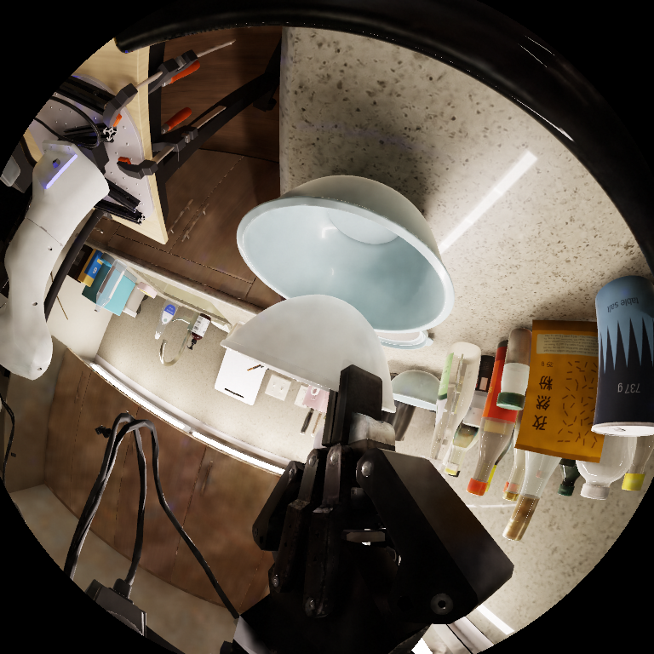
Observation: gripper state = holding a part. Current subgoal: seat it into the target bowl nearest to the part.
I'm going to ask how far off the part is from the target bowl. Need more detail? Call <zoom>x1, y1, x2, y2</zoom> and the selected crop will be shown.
<zoom>160, 50, 550, 440</zoom>
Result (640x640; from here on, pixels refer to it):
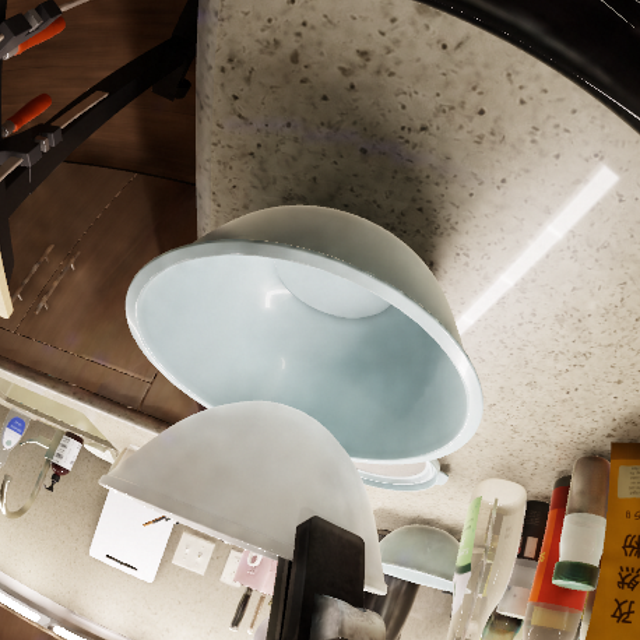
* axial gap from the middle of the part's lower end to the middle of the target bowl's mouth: 0.0222 m
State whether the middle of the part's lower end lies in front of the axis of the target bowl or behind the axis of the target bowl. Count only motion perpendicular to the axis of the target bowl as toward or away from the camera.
in front
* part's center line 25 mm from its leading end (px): [268, 468]
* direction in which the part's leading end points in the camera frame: [0.35, -0.90, 0.26]
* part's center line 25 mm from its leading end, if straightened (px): [269, 468]
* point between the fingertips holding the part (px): [321, 535]
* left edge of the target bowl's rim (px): [142, 329]
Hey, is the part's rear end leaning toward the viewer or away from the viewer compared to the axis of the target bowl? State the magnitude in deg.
0.7 degrees away
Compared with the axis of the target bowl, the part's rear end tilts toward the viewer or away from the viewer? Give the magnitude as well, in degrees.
0.7 degrees away
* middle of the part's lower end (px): [288, 418]
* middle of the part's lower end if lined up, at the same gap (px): [278, 422]
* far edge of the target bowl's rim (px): [275, 433]
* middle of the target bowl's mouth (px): [294, 383]
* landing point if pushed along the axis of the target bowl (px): [303, 378]
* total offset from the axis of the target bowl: 0.0096 m
